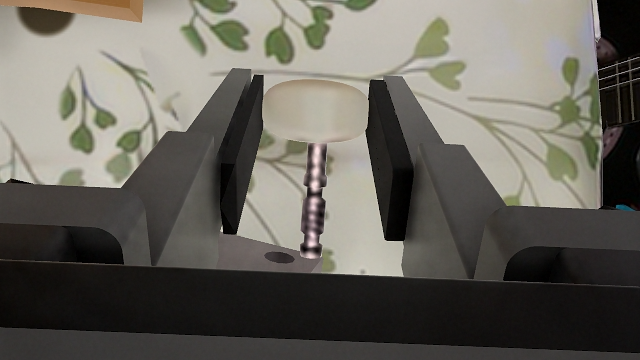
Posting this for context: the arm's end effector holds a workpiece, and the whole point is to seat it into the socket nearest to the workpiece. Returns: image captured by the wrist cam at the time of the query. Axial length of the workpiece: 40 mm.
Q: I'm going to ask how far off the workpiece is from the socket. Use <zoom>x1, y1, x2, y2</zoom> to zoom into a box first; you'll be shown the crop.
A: <zoom>200, 70, 420, 290</zoom>
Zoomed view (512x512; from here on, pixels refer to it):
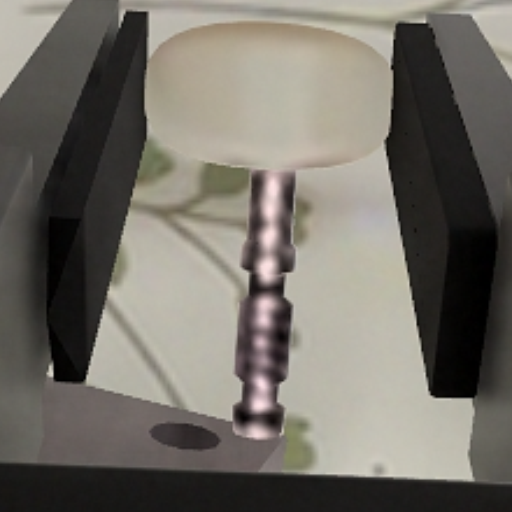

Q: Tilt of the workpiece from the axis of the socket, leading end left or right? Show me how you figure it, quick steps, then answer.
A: Leading end at (258, 431)
30 mm back along its center line: (274, 125)
If it were straight, that would be at (309, 130)
The difference has a component of 34.7 px left
At about 10.68 px/mm, that's 34.7 / 10.68 = 3.2 mm
Its tail end leans asin(3.2 / 30) = 6° that way, so its leading end points right
Answer: Right

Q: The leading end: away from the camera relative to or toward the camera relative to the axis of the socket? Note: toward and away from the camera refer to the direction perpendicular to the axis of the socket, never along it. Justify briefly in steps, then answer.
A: Leading end at (258, 431), socket at (184, 436)
Gap along the axis ≈ 3.7 mm
Pushed straight in, it lands at (252, 466)
Its miss has a component of 19.5 px toward the camera
Scale that way ≈ 3.75 px/mm
Offset = 19.5 / 3.75 = 5.2 mm
Answer: Toward

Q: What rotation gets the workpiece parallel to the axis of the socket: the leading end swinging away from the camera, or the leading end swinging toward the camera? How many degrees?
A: Away, 4°

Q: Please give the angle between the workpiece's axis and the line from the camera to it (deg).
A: 73°

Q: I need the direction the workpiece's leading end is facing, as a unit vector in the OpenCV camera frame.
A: [-0.05, 0.99, 0.16]
